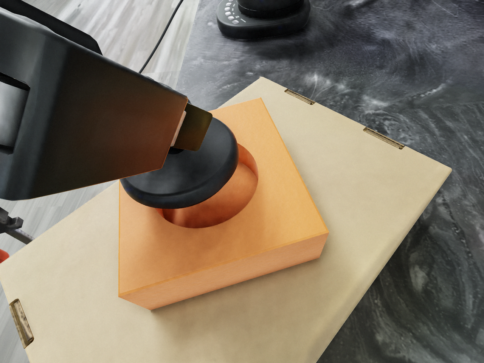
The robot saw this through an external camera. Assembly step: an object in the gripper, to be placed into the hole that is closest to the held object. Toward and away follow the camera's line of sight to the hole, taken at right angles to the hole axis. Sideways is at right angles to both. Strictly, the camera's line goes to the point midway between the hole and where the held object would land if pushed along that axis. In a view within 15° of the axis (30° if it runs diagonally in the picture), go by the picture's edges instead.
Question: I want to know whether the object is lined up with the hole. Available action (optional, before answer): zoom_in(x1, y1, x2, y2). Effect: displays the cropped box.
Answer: zoom_in(60, 80, 320, 340)
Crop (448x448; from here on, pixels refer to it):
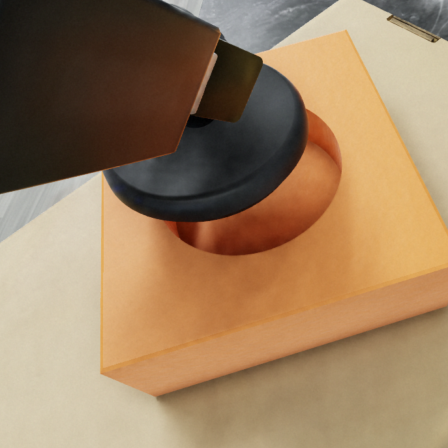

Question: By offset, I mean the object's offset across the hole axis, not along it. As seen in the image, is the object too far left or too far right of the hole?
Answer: Too far left

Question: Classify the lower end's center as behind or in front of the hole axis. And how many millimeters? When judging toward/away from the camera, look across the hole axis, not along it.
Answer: 4.6 mm behind

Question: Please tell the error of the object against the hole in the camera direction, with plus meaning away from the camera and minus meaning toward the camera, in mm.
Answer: +4.6 mm

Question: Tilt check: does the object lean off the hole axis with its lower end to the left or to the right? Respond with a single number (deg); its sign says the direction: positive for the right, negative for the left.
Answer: -2

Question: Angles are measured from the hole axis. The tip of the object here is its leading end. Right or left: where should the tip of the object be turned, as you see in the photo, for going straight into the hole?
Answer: right

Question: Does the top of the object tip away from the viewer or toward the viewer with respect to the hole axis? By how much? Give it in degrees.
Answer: 3° away

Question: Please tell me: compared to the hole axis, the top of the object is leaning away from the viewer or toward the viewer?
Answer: Away

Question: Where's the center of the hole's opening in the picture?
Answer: [247, 168]

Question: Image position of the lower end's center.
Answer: [211, 147]

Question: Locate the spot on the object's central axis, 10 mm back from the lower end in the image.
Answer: [204, 129]

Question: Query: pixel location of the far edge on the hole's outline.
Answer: [219, 107]

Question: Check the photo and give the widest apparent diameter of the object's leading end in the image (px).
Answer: 180

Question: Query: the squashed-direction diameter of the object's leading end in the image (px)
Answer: 127

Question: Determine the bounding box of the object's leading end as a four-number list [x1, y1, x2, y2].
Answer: [124, 88, 299, 221]

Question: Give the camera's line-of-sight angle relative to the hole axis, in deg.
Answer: 38

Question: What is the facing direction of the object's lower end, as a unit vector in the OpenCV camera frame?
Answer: [0.09, 0.61, 0.78]

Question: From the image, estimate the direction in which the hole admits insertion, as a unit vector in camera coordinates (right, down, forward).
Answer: [0.11, 0.56, 0.82]

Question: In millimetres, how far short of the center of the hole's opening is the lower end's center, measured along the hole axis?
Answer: 14.6 mm

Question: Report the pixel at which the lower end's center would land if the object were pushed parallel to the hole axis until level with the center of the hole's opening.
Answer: [222, 169]

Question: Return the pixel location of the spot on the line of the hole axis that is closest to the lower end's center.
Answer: [238, 145]
